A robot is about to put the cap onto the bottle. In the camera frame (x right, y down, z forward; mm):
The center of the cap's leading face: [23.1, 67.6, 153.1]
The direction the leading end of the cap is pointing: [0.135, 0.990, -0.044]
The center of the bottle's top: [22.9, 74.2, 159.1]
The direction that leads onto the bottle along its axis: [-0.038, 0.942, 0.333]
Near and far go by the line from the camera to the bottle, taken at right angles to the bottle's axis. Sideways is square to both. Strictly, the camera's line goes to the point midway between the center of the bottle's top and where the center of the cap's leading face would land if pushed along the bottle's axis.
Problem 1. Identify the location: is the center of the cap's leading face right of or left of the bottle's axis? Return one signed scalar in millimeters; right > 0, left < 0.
0.6
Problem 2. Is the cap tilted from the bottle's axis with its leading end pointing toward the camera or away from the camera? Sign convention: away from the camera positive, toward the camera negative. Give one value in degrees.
-20
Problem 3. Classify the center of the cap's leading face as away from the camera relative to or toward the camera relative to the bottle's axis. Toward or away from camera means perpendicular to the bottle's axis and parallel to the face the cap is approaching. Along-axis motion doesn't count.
toward
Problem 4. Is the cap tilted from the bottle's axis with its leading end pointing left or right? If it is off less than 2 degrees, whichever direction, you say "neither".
right
